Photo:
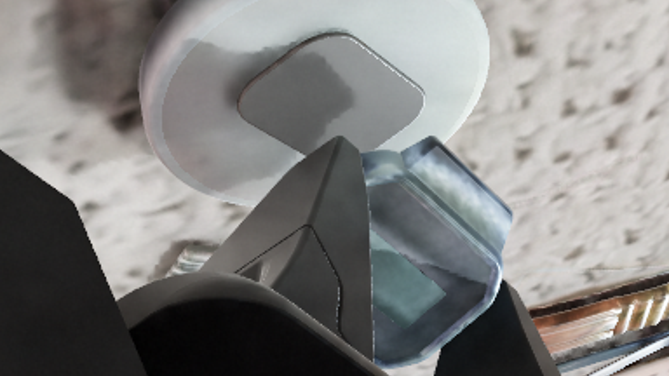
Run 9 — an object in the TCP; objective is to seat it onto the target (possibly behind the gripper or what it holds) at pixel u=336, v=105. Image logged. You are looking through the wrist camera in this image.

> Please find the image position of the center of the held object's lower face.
(381, 248)
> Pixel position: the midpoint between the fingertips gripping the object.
(394, 224)
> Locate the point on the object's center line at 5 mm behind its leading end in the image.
(386, 267)
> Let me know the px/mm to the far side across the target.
4.0
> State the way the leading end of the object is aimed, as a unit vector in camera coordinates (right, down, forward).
[-0.28, -0.39, 0.88]
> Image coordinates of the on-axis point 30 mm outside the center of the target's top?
(388, 256)
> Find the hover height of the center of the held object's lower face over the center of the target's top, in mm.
21 mm
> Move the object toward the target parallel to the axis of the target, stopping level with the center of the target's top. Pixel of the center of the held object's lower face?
(348, 149)
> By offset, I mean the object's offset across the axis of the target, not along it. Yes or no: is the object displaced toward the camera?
No
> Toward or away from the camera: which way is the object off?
Away from the camera
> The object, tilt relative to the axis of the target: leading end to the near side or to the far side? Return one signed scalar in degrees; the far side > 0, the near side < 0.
21.9
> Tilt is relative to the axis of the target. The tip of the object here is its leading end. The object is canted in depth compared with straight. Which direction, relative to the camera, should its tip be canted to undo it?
Toward the camera
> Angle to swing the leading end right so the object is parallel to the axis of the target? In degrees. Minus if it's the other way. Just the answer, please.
-2.1
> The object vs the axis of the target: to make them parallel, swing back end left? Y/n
no
